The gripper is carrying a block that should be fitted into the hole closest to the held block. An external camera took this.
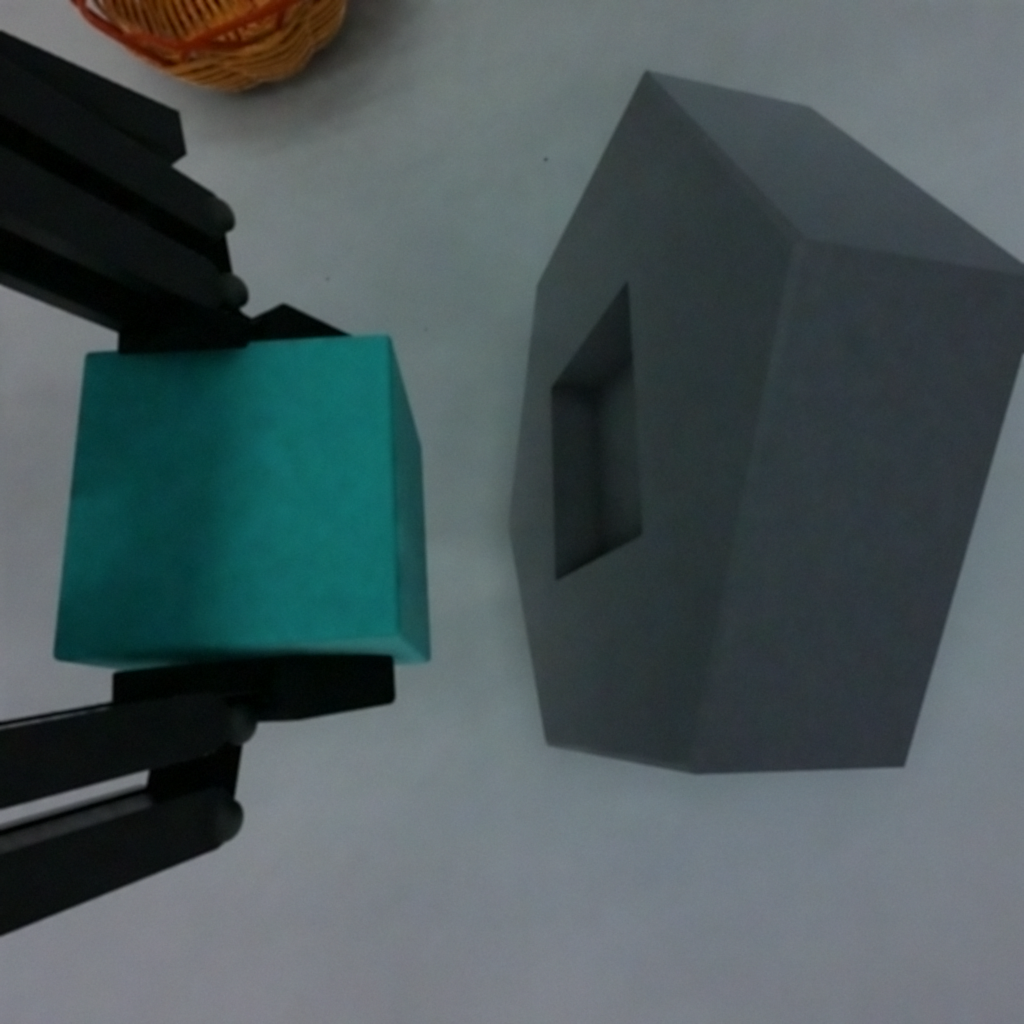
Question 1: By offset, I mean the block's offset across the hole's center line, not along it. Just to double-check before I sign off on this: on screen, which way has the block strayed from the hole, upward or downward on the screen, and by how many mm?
Downward, 13.5 mm
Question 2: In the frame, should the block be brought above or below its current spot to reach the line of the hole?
Above
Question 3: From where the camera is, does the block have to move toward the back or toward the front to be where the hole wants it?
back
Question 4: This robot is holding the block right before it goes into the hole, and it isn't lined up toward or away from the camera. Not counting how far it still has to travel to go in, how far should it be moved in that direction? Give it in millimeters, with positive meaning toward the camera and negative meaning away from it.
-11.5 mm
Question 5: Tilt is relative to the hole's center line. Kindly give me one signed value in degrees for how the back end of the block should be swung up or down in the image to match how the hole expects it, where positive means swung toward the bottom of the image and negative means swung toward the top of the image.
-8°
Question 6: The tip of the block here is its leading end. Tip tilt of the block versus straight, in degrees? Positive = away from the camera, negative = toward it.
-11°
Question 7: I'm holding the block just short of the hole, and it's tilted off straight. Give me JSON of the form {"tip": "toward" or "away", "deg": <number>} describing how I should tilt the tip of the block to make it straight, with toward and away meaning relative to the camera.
{"tip": "away", "deg": 11}
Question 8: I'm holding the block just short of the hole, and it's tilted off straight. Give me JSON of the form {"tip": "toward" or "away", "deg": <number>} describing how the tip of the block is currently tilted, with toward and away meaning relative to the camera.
{"tip": "toward", "deg": 11}
